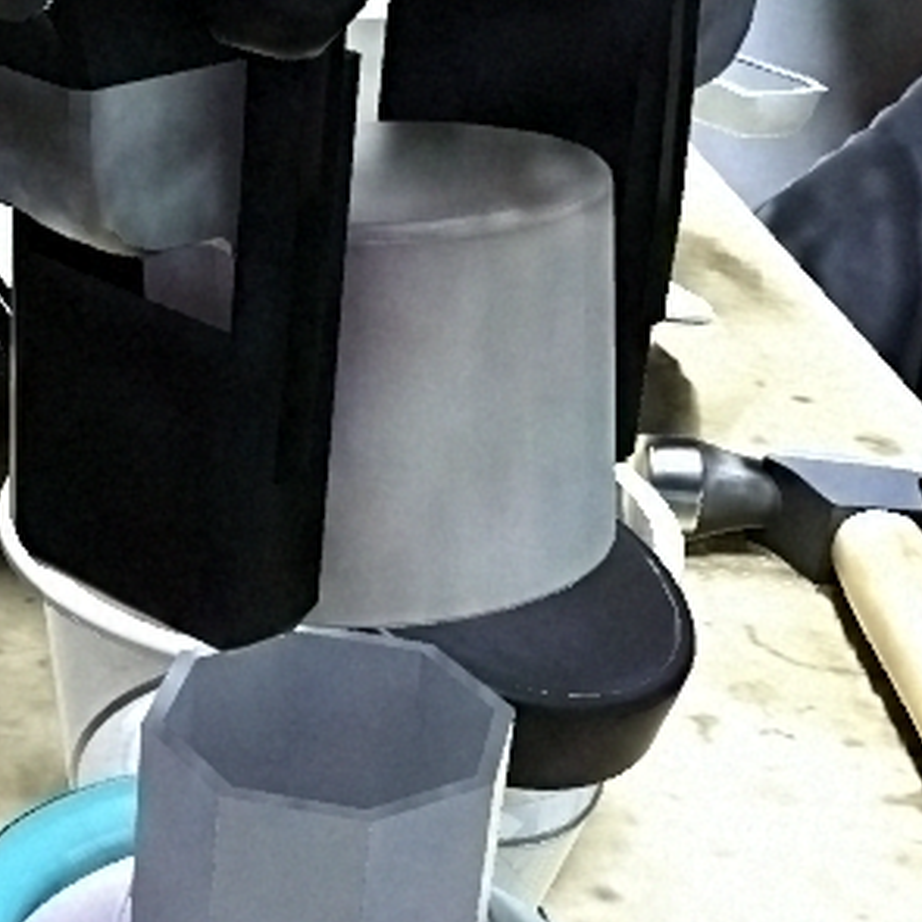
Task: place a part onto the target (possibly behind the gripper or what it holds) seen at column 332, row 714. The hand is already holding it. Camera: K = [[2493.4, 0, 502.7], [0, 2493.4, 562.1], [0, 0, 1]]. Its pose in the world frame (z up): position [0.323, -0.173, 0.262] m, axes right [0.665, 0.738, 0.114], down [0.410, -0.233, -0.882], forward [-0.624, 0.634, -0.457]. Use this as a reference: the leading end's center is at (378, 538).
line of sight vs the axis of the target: 59°
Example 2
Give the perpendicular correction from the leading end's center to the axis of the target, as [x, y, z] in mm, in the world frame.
[-2.1, -0.8, 0.0]
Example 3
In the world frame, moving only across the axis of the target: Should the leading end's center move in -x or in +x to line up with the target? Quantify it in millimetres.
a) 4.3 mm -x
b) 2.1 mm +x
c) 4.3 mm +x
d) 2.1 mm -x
d
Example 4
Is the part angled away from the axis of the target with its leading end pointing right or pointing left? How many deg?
8° right
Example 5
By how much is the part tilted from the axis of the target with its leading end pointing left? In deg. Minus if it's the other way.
-8
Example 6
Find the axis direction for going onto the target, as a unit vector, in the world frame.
[0.00, 0.00, -1.00]
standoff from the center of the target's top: 14.9 mm
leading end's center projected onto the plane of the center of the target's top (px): (359, 724)
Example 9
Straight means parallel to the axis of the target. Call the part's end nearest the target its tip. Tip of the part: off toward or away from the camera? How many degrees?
Toward, 6°
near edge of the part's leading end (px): (366, 631)
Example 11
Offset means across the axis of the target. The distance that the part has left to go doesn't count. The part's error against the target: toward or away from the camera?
Toward
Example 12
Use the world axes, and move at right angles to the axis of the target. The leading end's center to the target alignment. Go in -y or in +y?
-y
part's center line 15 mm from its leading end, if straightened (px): (399, 335)
